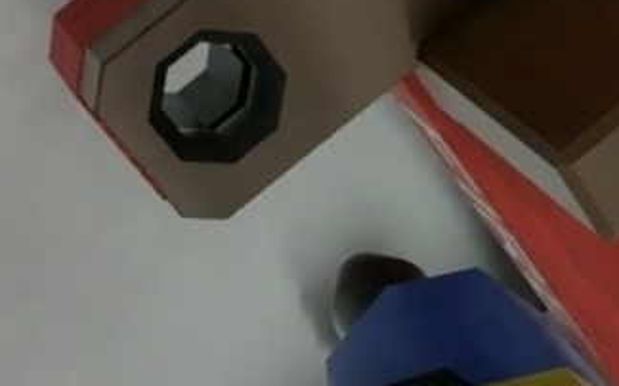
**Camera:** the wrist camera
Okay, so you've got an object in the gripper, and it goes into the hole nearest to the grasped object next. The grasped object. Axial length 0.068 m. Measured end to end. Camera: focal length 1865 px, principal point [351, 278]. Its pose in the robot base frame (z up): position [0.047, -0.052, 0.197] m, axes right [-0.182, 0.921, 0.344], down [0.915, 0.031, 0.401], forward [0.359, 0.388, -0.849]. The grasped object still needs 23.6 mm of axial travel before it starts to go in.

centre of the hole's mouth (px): [217, 98]
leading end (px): [361, 277]
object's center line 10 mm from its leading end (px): [406, 335]
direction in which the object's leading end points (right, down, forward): [-0.32, -0.43, 0.85]
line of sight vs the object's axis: 32 degrees
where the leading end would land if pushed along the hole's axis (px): [268, 170]
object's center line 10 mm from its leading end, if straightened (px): [409, 332]

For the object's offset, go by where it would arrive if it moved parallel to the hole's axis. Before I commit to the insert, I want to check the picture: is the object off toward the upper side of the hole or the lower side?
It's off toward the lower side in the picture.

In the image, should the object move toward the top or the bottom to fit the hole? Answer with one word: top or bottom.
top

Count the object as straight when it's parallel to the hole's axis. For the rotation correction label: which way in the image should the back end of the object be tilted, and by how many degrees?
Right, 2°

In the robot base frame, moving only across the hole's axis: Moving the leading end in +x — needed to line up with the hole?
no

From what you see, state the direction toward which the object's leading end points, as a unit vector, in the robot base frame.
[-0.03, 0.02, -1.00]

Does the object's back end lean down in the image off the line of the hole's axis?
yes

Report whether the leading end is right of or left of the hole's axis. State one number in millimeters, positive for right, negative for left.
4

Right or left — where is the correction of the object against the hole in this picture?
Left

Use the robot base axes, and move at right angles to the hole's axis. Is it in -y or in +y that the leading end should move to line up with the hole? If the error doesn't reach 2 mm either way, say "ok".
-y

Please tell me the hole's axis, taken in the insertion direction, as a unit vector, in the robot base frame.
[0.00, 0.00, -1.00]
